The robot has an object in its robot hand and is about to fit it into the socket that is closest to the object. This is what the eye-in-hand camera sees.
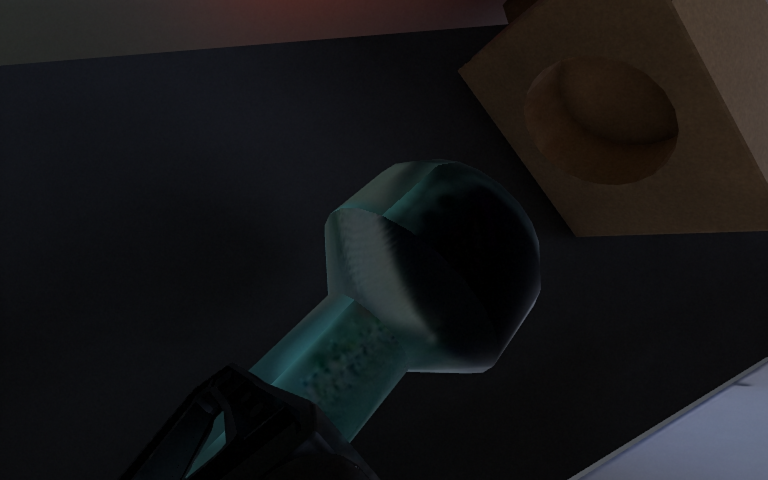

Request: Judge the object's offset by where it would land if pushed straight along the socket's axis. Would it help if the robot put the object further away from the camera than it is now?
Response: Yes
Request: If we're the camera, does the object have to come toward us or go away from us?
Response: away from us
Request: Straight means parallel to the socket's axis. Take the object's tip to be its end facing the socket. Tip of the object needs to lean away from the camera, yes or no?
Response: No
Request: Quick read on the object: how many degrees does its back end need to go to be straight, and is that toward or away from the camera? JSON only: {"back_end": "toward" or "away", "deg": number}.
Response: {"back_end": "away", "deg": 12}
